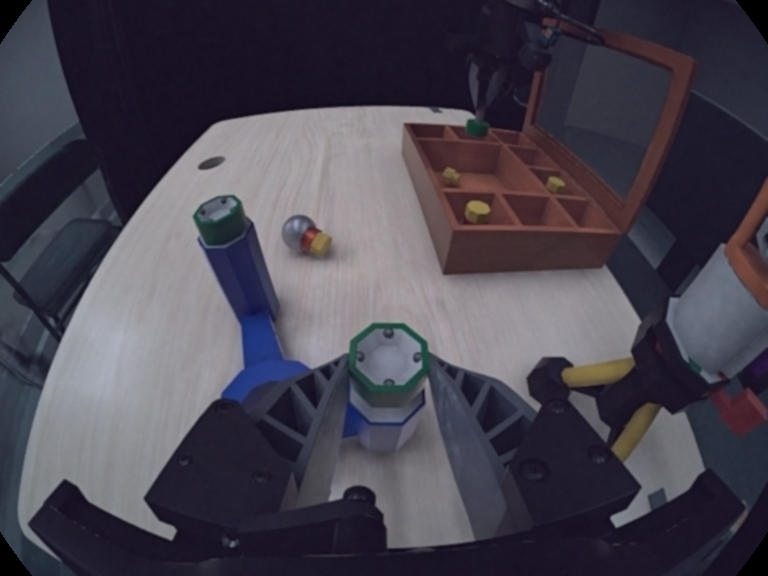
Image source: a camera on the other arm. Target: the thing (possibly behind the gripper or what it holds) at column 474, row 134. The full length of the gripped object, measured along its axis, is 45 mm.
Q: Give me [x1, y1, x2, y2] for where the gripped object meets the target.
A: [420, 70, 530, 180]
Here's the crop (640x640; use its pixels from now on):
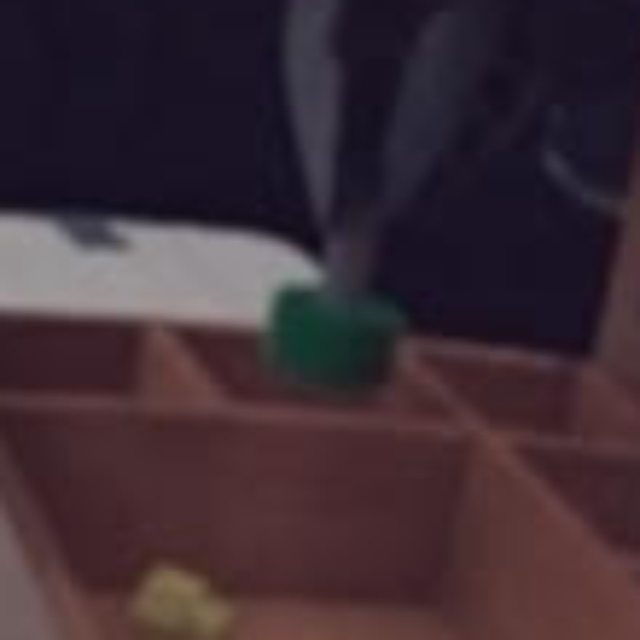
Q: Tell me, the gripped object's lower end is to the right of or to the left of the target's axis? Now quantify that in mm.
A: right, 2.7 mm
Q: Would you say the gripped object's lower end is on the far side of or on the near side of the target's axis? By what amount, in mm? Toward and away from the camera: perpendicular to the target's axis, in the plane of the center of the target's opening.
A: Hard to tell from this view: probably between 12.0 mm to the near side and 8.0 mm to the far side. A closer look or another angle would help.
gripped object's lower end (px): (327, 368)
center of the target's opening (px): (314, 373)
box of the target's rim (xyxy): [169, 328, 466, 425]
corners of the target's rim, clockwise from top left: (169, 328), (386, 347), (466, 425), (232, 404)
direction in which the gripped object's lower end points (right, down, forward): [-0.04, 0.67, 0.74]
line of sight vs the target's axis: 72 deg
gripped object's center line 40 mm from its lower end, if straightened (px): (354, 215)
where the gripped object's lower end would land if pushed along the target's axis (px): (324, 380)
